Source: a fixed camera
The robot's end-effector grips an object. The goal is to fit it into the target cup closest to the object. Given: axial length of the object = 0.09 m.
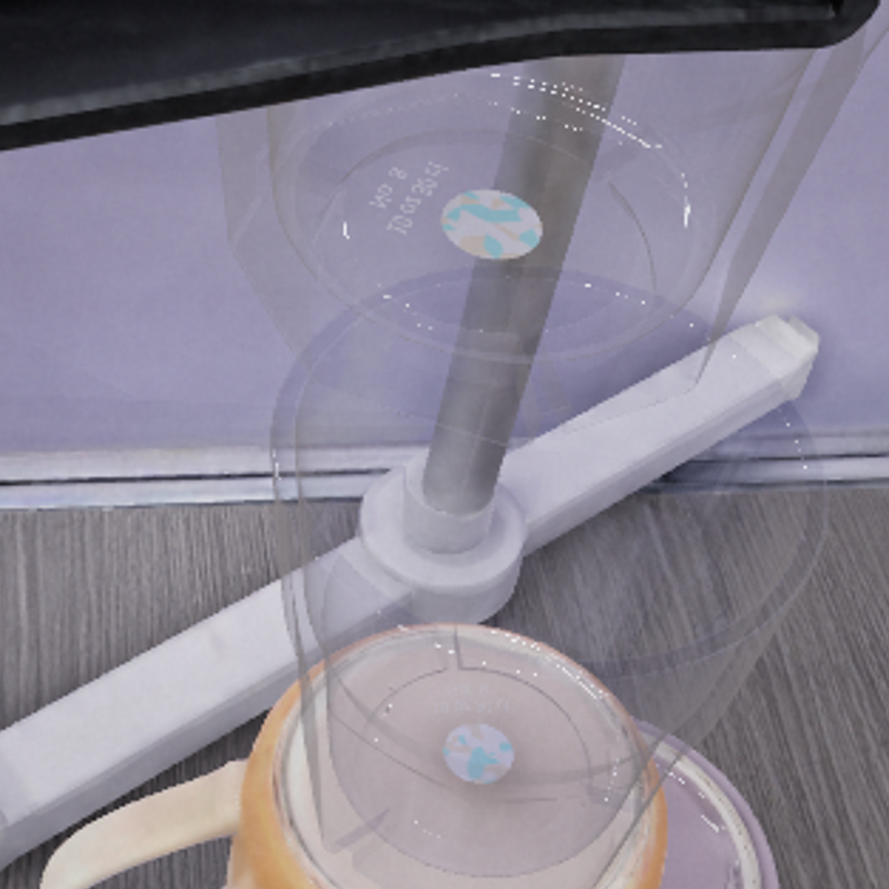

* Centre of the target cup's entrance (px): x=553, y=448
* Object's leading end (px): x=485, y=256
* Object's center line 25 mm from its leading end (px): x=515, y=103
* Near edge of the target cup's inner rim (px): x=515, y=653
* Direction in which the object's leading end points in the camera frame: [-0.13, 0.60, 0.79]
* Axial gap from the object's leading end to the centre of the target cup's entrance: 3.26 cm
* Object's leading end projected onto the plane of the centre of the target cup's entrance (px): x=455, y=426

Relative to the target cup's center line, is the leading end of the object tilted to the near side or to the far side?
Far side

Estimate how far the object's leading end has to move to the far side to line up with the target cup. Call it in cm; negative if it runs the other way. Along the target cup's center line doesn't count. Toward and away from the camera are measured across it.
-0.03
